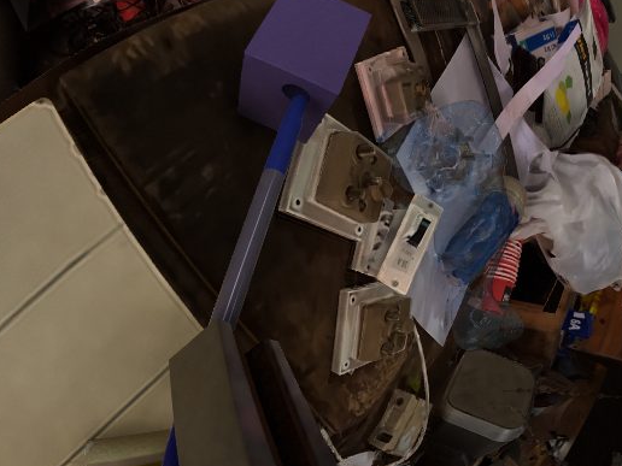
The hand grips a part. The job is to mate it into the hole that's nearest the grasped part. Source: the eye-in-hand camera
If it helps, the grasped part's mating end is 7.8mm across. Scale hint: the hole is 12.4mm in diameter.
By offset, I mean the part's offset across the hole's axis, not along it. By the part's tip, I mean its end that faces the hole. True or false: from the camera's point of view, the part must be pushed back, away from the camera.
True

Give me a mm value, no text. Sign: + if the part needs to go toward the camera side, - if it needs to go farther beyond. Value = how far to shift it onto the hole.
-3.5

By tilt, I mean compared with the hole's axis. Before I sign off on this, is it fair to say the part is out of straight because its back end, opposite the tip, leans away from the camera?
No

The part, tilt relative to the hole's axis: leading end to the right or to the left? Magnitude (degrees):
4° left

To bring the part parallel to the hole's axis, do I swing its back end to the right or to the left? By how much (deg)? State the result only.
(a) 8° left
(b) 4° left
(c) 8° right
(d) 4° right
b
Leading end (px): [300, 98]
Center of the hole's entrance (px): [295, 93]
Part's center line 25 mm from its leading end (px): [283, 147]
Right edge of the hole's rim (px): [310, 100]
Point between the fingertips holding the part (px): [226, 361]
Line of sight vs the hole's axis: 59°
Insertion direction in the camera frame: [0.38, -0.90, 0.21]
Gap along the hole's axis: 3.2 mm
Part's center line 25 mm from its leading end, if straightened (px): [276, 151]
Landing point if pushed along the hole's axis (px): [303, 92]
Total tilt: 13°
